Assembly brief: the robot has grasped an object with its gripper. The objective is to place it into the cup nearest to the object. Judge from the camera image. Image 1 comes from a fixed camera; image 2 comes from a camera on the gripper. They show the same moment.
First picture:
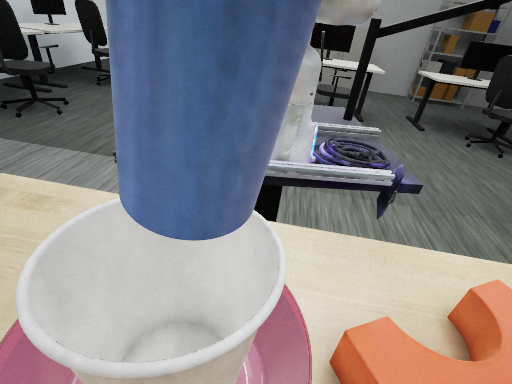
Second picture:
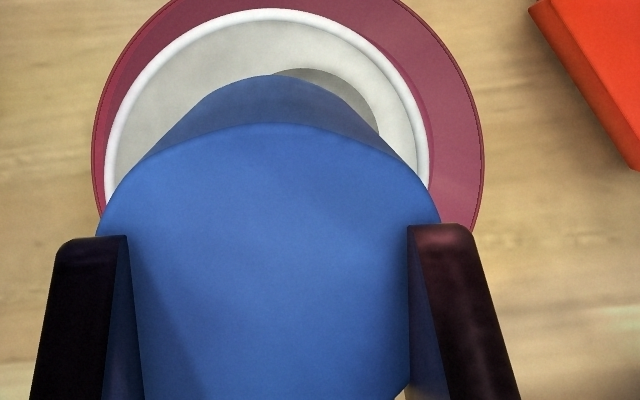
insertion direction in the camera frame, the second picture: [0.08, -0.15, 0.99]
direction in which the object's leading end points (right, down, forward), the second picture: [-0.08, -0.23, 0.97]
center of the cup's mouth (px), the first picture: (168, 249)
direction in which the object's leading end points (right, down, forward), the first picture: [-0.26, 0.75, 0.61]
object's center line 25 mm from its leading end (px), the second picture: (276, 191)
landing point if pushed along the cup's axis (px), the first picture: (191, 244)

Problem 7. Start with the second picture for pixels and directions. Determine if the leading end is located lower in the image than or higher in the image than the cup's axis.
higher

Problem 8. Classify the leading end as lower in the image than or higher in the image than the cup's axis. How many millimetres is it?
5.1 mm higher
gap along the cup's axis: 21.8 mm
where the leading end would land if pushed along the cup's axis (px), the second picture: (286, 155)
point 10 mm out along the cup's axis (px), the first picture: (167, 226)
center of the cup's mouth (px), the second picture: (262, 176)

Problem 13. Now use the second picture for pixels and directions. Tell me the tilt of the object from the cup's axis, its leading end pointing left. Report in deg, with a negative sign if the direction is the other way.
9

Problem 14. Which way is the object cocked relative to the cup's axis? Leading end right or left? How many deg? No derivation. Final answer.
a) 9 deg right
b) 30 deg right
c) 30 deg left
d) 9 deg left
d
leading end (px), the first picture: (191, 191)
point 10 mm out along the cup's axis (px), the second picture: (255, 181)

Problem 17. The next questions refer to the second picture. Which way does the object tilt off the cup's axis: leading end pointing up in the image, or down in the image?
up

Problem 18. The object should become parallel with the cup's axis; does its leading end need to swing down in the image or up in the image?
down
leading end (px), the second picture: (273, 165)

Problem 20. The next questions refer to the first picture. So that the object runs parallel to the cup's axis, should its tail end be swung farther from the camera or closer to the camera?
farther
